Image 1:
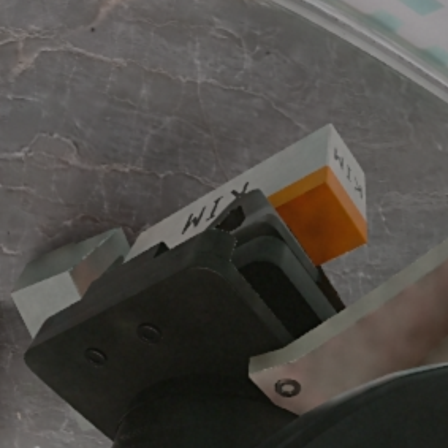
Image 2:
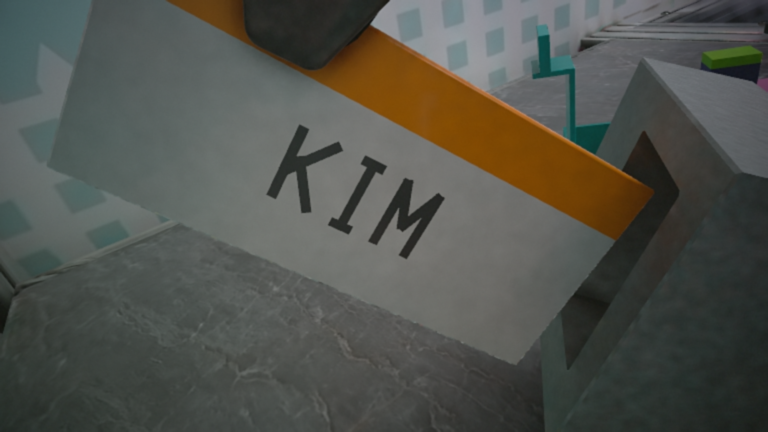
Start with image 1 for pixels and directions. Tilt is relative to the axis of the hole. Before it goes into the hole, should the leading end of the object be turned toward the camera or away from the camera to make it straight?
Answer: toward
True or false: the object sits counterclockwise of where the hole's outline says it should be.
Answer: True.
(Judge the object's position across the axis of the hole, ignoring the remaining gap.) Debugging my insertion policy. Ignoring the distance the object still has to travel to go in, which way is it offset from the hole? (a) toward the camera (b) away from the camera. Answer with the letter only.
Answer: b
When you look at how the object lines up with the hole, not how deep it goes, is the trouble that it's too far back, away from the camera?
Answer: Yes
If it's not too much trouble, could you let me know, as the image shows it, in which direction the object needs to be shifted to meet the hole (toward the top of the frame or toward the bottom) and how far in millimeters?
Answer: Toward the bottom of the frame, 3.2 mm
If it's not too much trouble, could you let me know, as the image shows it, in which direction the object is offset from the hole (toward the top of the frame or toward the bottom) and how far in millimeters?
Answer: Toward the top of the frame, 3.2 mm
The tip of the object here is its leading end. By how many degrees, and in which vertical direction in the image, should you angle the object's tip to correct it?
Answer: 5° up
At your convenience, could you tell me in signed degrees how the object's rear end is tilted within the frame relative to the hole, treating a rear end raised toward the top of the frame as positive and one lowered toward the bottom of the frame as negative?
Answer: +5°
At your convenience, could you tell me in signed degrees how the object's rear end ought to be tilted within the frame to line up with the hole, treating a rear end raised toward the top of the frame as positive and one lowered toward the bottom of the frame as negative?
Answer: -5°
